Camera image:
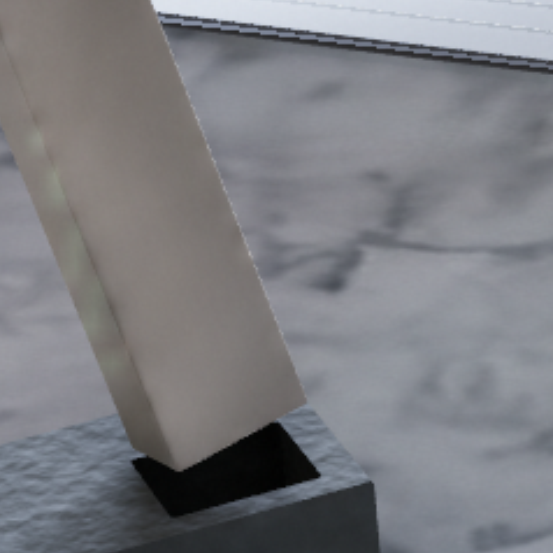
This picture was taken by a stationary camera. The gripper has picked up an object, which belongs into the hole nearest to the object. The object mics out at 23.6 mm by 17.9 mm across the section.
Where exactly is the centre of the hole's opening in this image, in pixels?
(225, 468)

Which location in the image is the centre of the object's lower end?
(220, 427)

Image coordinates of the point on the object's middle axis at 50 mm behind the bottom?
(103, 134)

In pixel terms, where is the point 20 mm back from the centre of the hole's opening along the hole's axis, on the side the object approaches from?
(213, 355)

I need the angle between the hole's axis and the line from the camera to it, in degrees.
58.5 degrees

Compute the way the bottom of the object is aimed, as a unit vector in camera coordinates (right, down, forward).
[0.34, 0.88, 0.35]

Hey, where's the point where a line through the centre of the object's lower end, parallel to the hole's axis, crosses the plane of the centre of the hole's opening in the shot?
(223, 453)

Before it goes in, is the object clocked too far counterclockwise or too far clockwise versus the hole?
counterclockwise

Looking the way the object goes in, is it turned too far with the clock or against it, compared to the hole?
Against it

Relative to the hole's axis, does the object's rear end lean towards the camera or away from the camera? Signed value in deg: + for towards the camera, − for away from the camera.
-9.5

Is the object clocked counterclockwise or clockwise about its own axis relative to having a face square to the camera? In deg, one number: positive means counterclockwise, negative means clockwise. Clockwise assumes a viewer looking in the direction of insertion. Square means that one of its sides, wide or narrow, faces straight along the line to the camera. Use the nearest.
17.6

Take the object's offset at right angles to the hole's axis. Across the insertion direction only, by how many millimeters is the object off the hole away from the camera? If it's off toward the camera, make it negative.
+4.6 mm

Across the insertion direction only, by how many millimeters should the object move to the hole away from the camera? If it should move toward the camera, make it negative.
-4.6 mm

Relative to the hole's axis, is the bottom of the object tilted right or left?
right

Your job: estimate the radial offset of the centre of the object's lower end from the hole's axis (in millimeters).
4.6 mm
